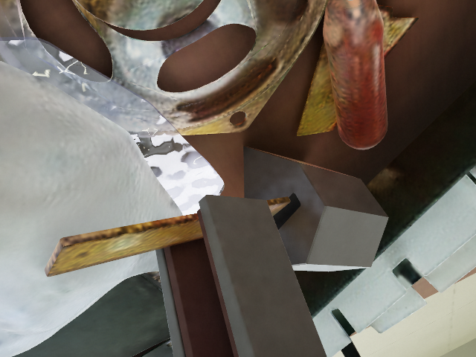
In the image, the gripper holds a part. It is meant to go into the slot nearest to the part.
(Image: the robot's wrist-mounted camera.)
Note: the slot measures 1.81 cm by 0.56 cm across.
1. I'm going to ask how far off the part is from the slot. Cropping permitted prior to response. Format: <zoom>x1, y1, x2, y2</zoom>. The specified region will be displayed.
<zoom>110, 70, 330, 290</zoom>
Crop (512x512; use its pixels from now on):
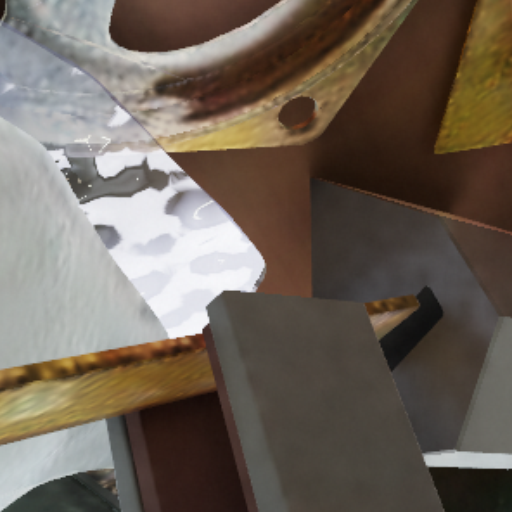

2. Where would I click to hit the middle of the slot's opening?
(397, 341)

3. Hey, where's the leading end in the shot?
(388, 324)

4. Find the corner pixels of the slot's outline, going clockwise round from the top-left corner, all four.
(427, 283), (445, 313), (368, 397), (353, 366)

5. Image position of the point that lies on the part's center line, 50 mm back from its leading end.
(87, 391)

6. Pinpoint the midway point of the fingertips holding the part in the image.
(233, 361)

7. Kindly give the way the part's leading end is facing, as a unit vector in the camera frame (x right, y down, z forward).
[0.68, -0.09, 0.72]

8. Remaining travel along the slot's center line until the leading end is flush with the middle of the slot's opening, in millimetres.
1.6 mm

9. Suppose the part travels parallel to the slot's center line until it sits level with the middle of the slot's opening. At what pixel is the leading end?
(396, 325)

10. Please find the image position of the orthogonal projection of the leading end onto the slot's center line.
(389, 340)

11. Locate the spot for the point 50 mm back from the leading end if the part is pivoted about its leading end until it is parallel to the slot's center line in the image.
(58, 272)

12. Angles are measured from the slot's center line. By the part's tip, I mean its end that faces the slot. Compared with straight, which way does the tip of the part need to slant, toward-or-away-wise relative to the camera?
Toward the camera

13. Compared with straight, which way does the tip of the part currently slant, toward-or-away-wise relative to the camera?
Away from the camera

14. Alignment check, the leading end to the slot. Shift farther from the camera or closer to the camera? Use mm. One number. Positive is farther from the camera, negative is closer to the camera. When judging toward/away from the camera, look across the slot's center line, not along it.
-0.5

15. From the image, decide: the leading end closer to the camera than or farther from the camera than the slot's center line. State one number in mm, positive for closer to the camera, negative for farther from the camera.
-0.5

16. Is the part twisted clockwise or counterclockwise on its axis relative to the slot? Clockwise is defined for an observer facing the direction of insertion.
Clockwise

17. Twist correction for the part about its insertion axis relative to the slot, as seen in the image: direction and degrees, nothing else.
counterclockwise 10.3°

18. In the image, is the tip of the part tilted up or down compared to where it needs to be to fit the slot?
up

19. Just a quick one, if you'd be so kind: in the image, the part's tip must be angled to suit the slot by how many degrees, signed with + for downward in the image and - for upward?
+13.5°
